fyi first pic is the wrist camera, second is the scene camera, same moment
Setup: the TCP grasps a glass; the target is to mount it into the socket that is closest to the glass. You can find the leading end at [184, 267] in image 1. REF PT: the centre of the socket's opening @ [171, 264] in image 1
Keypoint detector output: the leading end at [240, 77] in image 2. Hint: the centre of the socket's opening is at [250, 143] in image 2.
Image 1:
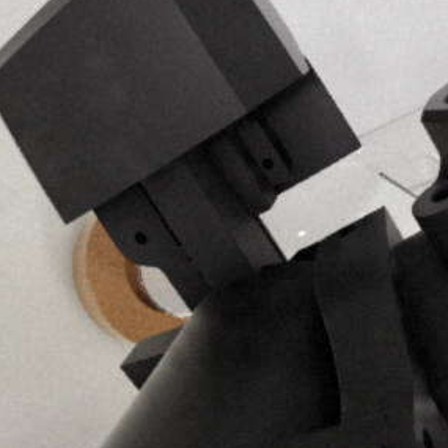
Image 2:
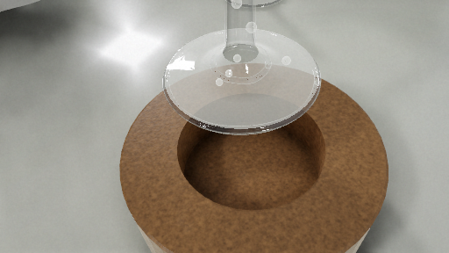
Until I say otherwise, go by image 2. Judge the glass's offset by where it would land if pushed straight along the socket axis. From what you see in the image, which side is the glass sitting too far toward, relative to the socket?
The left

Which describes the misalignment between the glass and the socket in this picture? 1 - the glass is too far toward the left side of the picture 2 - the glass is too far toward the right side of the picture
1

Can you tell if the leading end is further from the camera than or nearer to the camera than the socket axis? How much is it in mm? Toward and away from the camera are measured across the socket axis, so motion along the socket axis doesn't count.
further, 7.1 mm

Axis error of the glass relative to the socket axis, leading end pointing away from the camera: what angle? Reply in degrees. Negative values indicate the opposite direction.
0
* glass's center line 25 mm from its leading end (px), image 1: [207, 262]
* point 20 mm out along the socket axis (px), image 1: [187, 261]
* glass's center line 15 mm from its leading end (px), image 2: [240, 42]
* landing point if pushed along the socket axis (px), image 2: [241, 130]
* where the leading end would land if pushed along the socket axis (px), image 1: [161, 271]

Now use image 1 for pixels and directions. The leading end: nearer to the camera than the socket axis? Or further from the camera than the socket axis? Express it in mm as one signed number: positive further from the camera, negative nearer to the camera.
-7.3

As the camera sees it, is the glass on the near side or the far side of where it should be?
the near side
